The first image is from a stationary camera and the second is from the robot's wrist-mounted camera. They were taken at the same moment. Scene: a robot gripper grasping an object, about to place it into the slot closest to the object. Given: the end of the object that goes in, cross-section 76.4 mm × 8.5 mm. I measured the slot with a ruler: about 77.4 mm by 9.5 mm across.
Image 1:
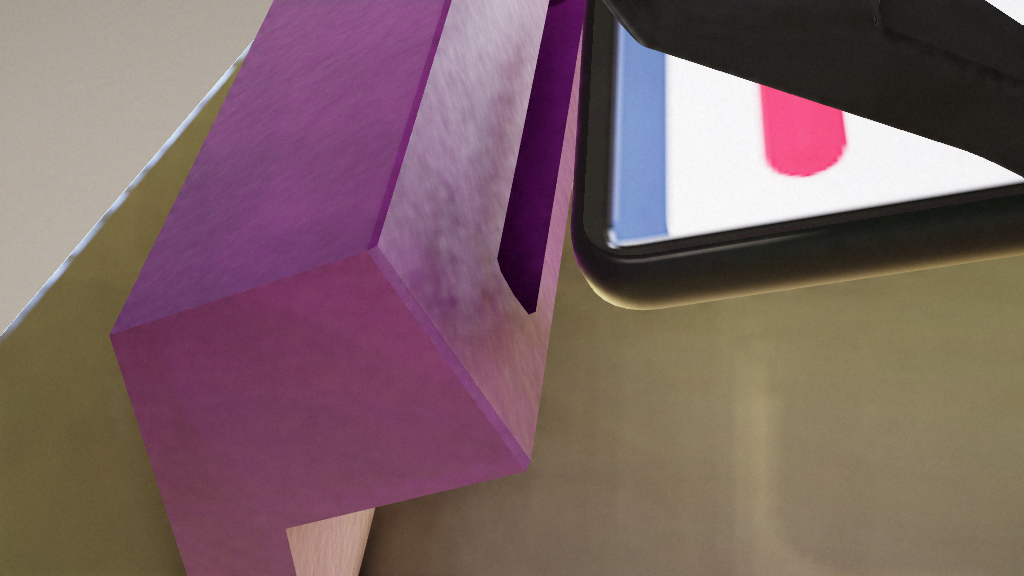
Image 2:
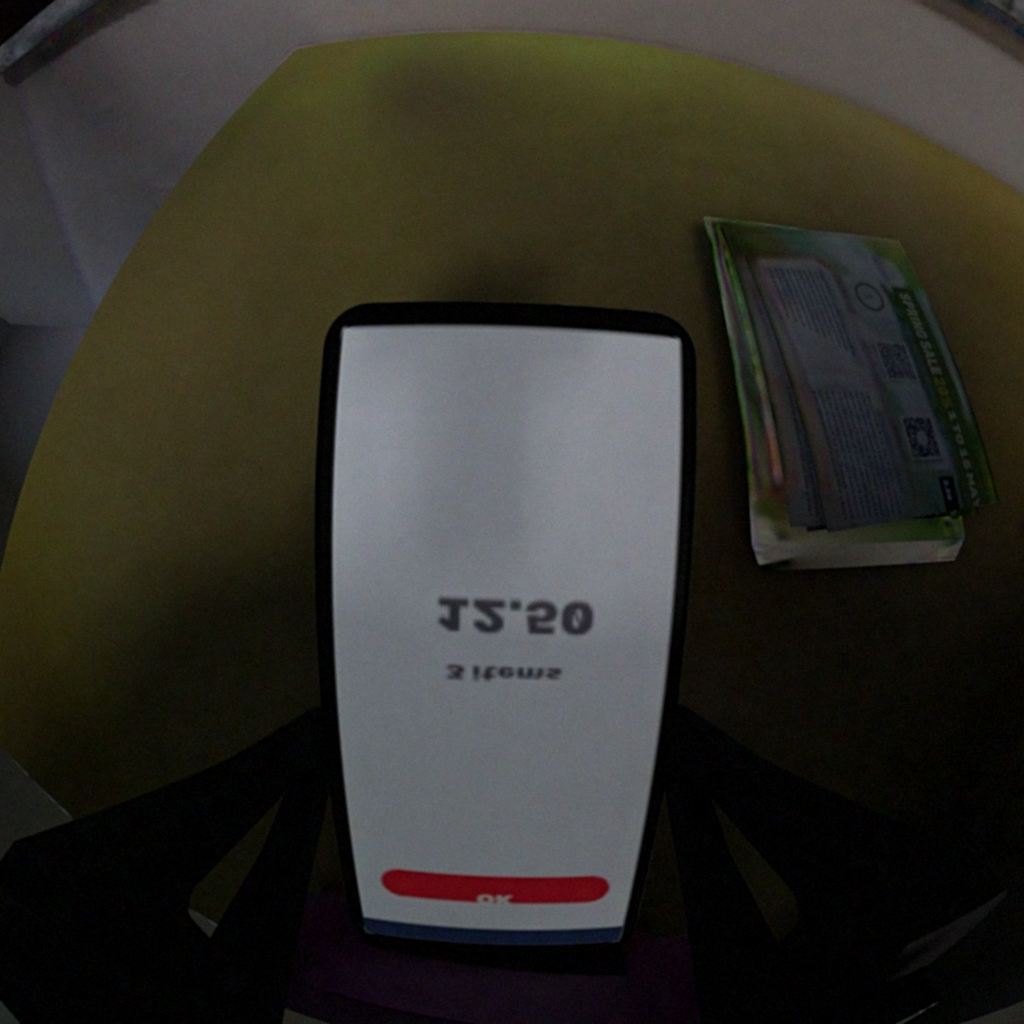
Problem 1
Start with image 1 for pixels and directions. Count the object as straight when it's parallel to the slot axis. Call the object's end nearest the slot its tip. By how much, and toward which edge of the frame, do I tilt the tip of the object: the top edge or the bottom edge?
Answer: 8° toward the bottom edge
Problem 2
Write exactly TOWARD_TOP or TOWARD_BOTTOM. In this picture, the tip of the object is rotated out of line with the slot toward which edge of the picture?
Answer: TOWARD_TOP
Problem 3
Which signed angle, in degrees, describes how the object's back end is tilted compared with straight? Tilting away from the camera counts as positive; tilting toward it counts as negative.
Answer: +6°
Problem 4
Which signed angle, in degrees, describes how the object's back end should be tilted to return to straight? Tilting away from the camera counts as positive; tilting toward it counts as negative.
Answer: -6°
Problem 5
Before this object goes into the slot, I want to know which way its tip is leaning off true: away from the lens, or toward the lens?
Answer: Toward the lens
